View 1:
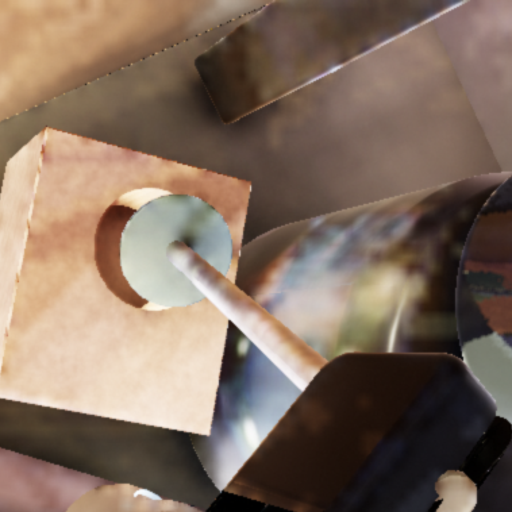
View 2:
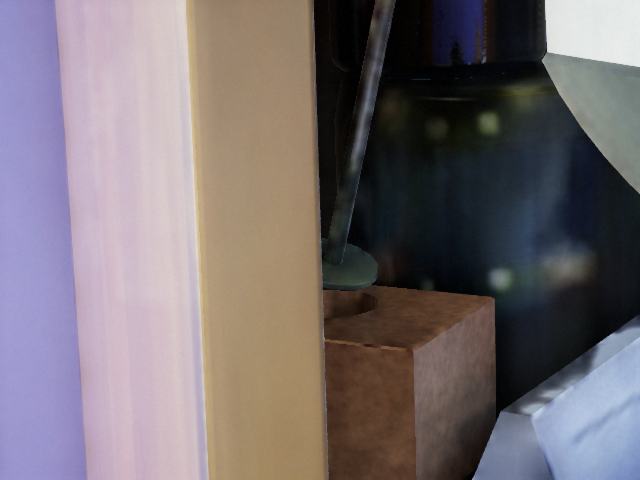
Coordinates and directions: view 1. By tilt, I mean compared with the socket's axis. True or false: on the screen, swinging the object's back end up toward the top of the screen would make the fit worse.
False
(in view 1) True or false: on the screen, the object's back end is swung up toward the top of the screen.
False
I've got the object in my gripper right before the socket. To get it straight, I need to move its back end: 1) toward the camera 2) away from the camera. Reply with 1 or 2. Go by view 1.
2
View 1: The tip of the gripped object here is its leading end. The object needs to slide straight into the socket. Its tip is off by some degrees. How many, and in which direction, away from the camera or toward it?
14.5 degrees, away from the camera.
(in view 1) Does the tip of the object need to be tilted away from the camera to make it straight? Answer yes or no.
no
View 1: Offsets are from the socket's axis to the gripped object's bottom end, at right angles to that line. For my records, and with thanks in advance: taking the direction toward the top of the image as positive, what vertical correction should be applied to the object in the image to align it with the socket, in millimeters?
+1.7 mm
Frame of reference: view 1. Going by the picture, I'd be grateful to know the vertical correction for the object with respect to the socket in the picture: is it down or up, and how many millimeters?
Up, 1.7 mm
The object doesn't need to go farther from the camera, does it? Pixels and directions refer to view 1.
No, it doesn't.
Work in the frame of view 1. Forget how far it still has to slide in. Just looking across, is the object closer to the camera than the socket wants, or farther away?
farther away
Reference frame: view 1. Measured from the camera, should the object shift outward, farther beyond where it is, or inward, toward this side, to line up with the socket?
Inward
